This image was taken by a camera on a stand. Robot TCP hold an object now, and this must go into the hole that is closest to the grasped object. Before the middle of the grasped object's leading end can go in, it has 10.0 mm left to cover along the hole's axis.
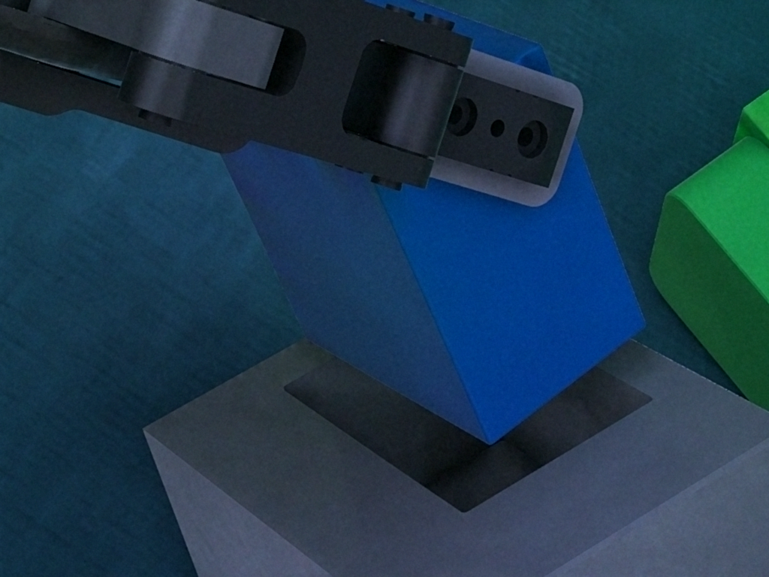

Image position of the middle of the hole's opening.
(459, 393)
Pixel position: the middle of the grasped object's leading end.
(470, 333)
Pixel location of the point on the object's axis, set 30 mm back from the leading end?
(416, 207)
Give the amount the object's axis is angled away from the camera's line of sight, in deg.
57°
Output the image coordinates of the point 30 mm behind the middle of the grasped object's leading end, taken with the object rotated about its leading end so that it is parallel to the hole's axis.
(429, 197)
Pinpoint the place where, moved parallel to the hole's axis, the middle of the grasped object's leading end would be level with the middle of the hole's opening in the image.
(483, 377)
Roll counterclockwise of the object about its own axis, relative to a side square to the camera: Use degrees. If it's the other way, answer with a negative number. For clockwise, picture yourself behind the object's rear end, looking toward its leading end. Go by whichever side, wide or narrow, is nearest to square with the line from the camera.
24
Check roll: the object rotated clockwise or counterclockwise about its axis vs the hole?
Counterclockwise
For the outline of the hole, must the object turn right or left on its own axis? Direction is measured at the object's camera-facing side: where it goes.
Left
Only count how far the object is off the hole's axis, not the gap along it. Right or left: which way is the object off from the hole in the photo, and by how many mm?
Right, 5 mm
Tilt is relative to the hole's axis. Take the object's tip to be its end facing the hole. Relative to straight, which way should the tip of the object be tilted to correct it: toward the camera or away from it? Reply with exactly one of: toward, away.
toward
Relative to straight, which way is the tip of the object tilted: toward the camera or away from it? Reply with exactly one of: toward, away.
away
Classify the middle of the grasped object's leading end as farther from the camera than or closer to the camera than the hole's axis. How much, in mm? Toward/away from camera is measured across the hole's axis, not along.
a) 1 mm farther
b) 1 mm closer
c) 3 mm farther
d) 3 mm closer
c
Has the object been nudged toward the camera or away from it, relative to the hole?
Away from it
